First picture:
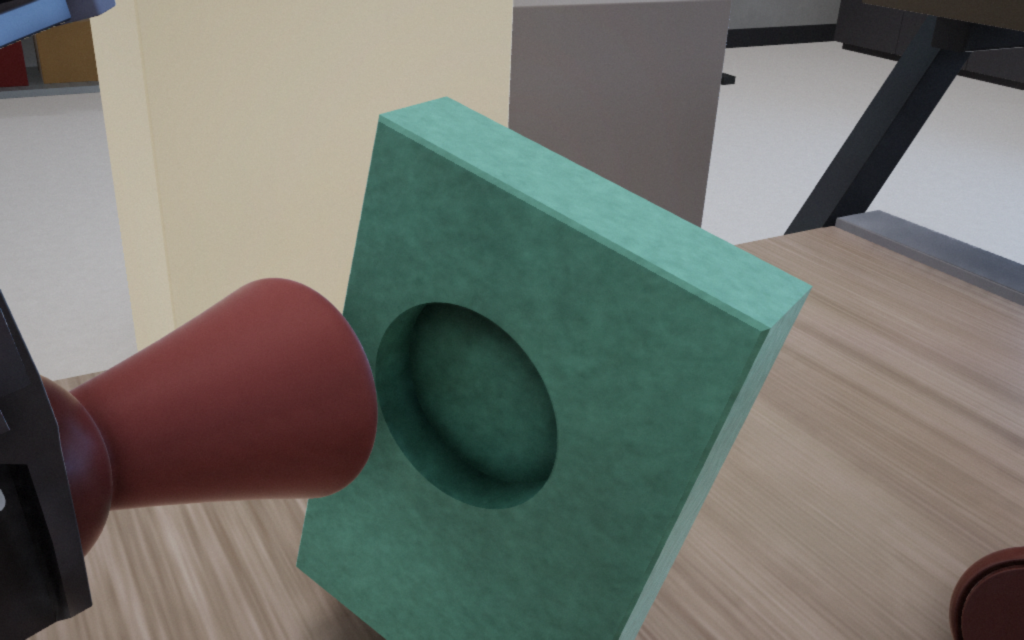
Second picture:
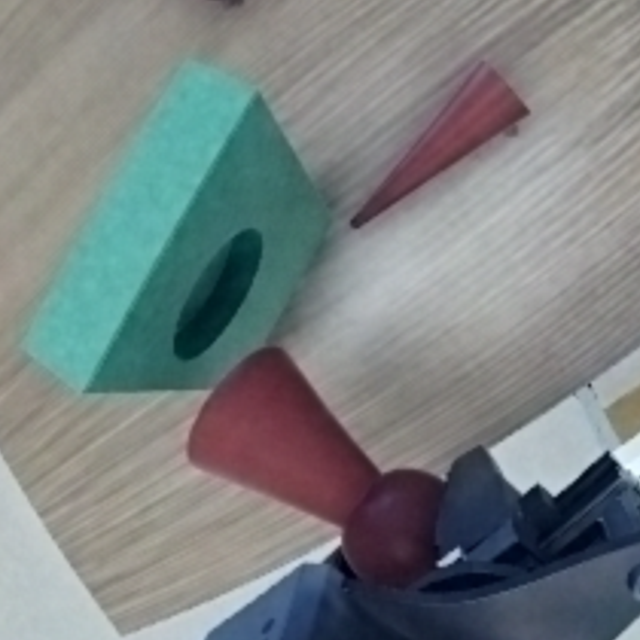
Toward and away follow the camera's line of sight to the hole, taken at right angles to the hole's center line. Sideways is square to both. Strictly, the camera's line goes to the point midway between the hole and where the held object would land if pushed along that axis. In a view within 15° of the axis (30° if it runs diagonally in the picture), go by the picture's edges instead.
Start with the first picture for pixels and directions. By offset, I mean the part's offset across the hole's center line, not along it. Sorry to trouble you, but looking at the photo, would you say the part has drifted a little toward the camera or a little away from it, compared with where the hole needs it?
away
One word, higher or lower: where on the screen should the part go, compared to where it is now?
lower
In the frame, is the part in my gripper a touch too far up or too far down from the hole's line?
up
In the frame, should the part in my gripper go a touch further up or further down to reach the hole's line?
down
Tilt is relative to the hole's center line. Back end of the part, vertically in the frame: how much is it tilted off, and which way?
7°, up
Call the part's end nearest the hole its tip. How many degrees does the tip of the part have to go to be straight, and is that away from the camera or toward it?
5°, toward the camera
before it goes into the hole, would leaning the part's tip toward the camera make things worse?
no
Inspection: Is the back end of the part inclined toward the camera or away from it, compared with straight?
The back end is inclined 5° toward the camera.
